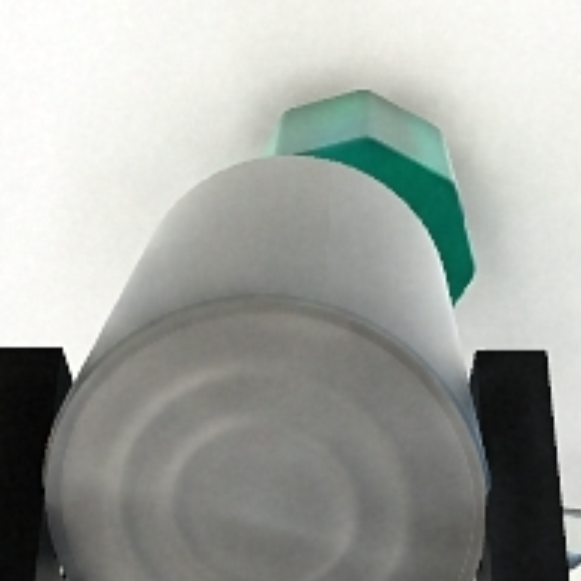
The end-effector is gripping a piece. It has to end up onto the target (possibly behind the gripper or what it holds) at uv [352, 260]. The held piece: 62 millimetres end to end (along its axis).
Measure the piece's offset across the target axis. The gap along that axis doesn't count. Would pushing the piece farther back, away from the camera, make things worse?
No
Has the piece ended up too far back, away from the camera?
No
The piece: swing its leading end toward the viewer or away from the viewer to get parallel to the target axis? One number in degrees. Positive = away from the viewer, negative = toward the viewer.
-2
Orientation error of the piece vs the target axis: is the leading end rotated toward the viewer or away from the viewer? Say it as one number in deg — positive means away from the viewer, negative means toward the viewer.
2
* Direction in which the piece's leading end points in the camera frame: [0.07, -0.39, 0.92]
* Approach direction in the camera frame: [0.07, -0.42, 0.91]
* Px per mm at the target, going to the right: 6.0
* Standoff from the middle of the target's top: 39.8 mm
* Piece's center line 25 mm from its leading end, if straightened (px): [282, 380]
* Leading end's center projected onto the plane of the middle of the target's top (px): [300, 226]
